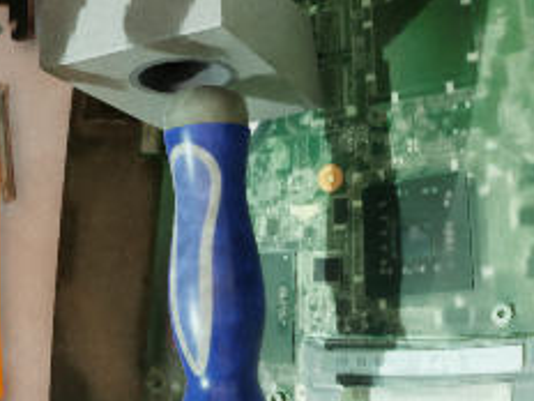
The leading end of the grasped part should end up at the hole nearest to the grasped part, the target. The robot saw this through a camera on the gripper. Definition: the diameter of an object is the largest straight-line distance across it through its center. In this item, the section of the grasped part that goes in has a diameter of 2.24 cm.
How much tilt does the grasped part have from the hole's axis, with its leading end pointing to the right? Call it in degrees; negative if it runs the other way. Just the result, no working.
-1
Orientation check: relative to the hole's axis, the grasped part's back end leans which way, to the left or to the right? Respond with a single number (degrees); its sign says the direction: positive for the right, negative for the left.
1
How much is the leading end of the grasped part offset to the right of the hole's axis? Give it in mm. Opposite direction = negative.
5.7
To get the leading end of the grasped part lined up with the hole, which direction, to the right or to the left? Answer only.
Left
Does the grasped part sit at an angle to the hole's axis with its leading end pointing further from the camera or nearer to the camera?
Nearer
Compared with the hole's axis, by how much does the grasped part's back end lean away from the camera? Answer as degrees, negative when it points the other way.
4
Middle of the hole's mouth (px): [183, 78]
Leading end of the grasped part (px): [204, 88]
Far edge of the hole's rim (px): [184, 93]
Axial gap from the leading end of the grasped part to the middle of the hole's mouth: 4.2 mm
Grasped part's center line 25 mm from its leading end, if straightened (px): [209, 178]
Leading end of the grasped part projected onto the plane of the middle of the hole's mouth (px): [204, 74]
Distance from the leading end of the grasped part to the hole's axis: 6.1 mm
